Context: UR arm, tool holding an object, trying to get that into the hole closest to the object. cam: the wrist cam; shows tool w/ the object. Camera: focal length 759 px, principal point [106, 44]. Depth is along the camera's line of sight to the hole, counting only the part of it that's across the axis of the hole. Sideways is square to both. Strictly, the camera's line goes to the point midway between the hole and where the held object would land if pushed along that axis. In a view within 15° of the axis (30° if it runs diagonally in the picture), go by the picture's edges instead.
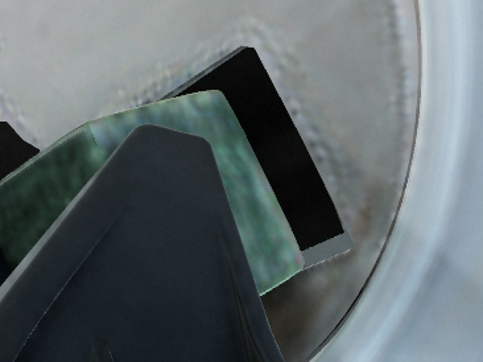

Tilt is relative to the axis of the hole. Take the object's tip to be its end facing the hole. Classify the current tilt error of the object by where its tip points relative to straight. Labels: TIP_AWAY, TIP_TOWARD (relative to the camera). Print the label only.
TIP_TOWARD
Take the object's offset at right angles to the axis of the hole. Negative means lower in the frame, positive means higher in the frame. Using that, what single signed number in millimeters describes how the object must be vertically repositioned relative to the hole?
+1.9 mm
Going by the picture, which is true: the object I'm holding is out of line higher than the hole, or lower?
lower
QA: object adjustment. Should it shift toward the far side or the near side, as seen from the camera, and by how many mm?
Near side, 2.0 mm
